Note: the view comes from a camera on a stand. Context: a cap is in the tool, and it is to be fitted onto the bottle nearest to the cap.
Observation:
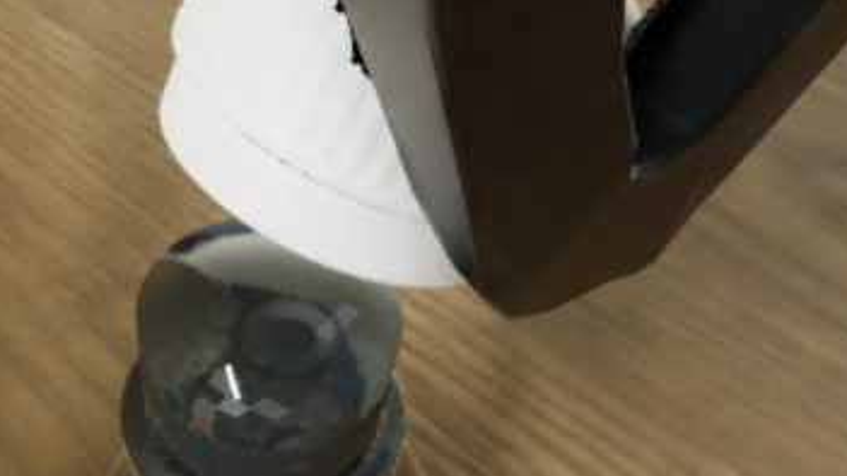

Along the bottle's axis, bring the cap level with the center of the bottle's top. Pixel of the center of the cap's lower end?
(317, 290)
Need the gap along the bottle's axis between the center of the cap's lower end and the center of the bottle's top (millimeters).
14.0 mm
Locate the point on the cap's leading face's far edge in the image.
(323, 97)
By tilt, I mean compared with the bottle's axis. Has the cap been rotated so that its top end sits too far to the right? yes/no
yes
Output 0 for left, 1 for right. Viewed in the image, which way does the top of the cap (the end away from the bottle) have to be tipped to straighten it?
0
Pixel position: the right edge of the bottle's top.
(405, 322)
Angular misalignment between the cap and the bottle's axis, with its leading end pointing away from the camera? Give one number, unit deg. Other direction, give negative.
-14
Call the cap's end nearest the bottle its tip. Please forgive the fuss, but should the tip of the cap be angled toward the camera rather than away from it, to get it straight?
No
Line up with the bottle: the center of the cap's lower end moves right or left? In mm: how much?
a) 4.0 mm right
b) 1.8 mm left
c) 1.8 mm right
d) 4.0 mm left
d
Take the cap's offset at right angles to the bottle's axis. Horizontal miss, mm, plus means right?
4.0 mm
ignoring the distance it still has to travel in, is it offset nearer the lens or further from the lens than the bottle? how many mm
further from the lens, 2.9 mm
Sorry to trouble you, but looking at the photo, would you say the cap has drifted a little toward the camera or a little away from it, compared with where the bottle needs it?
away
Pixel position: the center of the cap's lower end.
(331, 173)
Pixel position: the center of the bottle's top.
(270, 309)
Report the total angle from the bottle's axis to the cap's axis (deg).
23 deg
